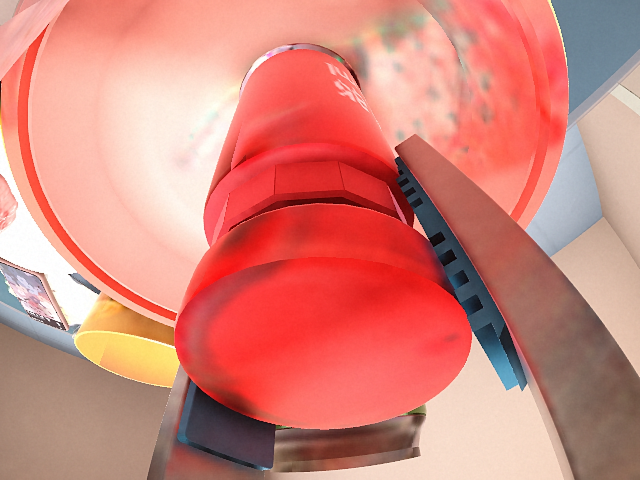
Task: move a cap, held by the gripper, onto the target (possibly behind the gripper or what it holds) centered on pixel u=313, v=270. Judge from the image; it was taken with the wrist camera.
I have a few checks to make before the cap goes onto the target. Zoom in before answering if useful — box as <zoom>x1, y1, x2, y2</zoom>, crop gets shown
<zoom>170, 110, 540, 480</zoom>
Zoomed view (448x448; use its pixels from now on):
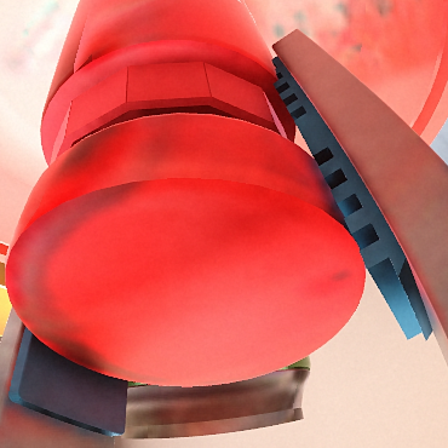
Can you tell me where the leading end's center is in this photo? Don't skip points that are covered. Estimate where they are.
(185, 255)
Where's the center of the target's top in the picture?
(173, 194)
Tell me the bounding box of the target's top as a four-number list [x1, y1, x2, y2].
[49, 96, 293, 251]
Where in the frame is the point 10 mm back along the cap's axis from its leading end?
(185, 312)
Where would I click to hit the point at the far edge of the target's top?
(179, 251)
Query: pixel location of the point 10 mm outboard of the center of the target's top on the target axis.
(178, 247)
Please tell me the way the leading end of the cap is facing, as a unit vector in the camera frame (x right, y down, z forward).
[0.00, -0.56, 0.83]
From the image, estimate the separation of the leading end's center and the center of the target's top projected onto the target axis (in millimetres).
11.6 mm
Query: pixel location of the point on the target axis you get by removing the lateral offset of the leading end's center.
(178, 256)
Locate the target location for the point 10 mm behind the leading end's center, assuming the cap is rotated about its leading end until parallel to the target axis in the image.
(191, 319)
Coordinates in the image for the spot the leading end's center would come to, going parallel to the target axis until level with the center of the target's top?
(179, 192)
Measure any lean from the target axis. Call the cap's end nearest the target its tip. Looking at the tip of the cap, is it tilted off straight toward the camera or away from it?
Away
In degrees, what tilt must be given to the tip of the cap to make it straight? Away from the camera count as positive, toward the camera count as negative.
-14°
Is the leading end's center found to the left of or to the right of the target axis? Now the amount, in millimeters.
right, 0.9 mm
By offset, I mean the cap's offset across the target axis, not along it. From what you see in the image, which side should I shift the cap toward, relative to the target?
The left
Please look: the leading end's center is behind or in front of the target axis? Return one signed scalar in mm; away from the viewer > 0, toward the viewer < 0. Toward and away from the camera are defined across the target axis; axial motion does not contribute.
-0.2
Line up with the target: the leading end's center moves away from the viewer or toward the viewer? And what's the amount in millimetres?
away, 0.2 mm
